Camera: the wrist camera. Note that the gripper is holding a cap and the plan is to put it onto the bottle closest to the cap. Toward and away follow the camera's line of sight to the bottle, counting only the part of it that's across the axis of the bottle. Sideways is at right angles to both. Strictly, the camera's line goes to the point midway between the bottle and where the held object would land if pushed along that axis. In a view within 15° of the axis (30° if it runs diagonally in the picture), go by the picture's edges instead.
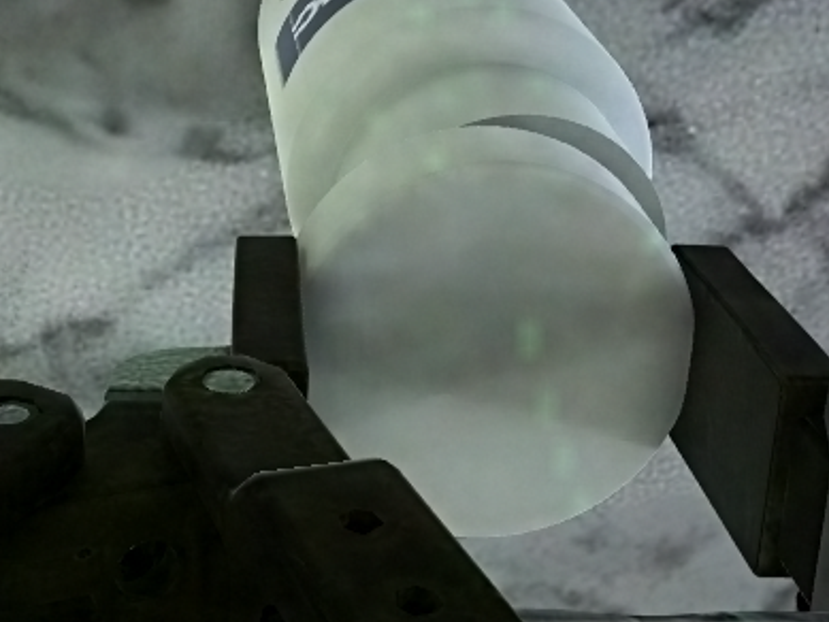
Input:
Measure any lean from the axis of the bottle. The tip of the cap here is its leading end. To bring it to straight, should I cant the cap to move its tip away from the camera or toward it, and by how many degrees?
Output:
Tip toward the camera, 6°
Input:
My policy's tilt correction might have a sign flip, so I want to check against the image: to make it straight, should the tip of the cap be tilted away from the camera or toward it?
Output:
The tip should be tilted toward the camera.
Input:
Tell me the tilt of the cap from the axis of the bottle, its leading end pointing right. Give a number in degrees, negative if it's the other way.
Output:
0
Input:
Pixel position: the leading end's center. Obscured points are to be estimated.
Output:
(472, 309)
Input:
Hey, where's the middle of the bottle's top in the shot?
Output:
(509, 263)
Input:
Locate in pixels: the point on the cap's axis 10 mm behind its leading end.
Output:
(486, 346)
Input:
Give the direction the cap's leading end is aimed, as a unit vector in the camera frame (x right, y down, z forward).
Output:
[-0.04, -0.28, 0.96]
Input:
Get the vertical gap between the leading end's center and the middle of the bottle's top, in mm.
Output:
8.1 mm
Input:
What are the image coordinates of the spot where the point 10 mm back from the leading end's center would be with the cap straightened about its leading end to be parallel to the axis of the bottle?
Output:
(490, 354)
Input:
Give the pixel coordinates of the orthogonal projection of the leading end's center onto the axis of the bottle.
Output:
(524, 295)
